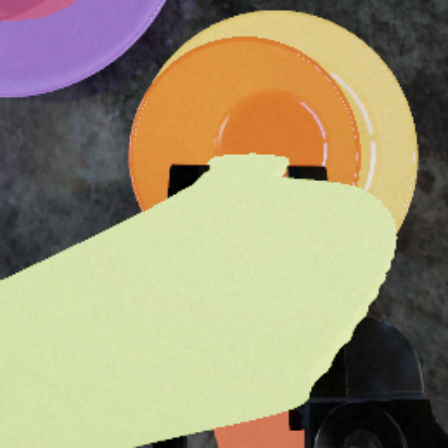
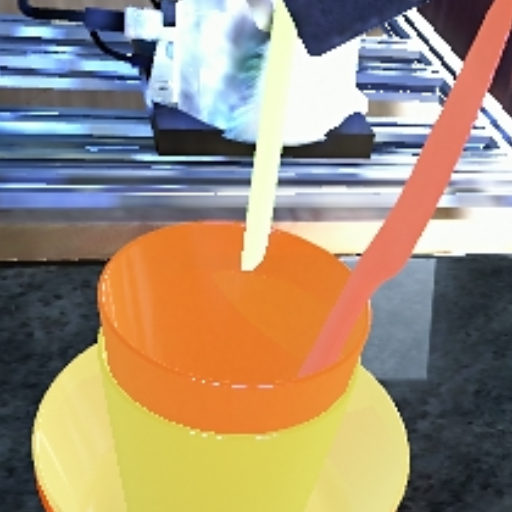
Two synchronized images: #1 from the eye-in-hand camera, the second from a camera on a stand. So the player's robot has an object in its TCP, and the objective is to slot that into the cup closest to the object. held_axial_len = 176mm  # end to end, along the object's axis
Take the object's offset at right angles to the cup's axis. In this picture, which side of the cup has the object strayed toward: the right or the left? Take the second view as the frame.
It has strayed toward the right.
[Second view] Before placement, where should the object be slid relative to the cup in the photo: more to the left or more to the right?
It should be slid more to the left.
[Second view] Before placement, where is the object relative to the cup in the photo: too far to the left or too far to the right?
It's too far to the right.
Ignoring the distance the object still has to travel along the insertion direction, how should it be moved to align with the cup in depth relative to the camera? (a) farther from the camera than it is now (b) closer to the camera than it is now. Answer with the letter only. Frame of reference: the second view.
b
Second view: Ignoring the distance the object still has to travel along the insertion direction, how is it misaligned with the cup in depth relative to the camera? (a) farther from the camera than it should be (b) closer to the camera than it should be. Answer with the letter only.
a
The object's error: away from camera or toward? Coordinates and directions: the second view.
Away from the camera.
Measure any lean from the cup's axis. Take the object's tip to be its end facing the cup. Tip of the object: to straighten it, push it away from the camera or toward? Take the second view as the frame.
Away
